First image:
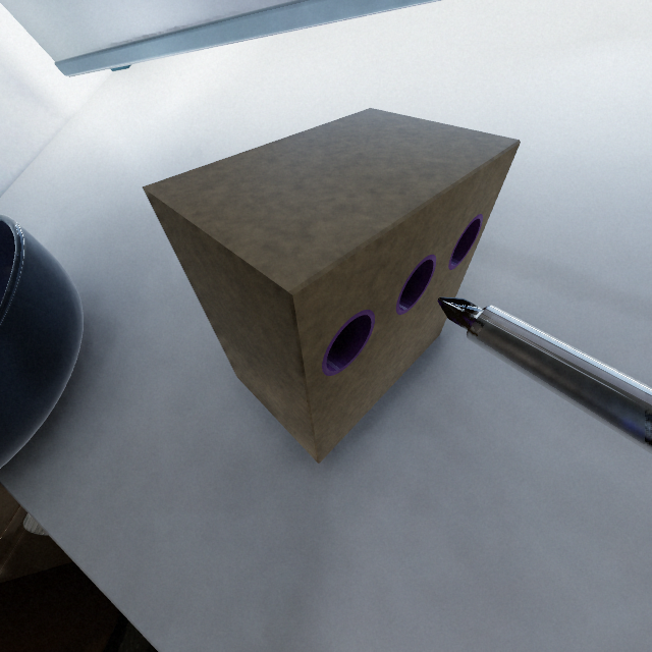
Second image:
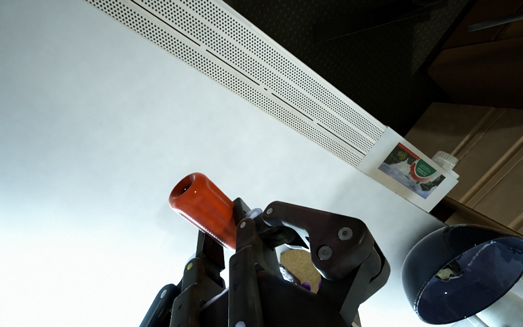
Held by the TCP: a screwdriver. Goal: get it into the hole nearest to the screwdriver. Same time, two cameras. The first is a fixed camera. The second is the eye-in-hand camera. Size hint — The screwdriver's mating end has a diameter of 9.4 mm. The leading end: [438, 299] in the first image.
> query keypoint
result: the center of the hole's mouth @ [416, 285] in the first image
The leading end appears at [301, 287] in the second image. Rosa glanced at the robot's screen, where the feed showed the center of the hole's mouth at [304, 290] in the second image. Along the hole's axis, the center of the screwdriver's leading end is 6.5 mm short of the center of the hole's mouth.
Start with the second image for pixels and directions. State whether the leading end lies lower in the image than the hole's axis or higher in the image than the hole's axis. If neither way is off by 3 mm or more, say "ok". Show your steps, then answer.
Leading end at [301, 287], hole at [304, 290]
Gap along the axis ≈ 6.5 mm
Pushed straight in, it lands at [304, 289]
Its miss has a component of 0.3 px up in the image
Scale that way ≈ 0.92 px/mm
Offset = 0.3 / 0.92 = 0.3 mm
Answer: ok
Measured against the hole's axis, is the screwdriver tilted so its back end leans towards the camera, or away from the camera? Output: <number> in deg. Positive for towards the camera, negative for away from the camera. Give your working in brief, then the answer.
If it were straight, the screwdriver would be seen about 38° from end-on
It's seen about 29° from end-on
Its back end leans 38 - 29 = 9° towards the camera, so its leading end points away from the camera
Answer: 9
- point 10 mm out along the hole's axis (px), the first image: [451, 304]
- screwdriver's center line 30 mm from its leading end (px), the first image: [567, 372]
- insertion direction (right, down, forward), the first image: [-0.71, -0.52, 0.47]
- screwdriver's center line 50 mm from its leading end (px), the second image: [281, 269]
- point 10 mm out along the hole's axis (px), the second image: [300, 286]
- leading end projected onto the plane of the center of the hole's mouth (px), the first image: [416, 287]
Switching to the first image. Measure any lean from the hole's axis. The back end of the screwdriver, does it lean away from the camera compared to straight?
No
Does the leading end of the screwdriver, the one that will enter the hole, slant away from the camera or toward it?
away
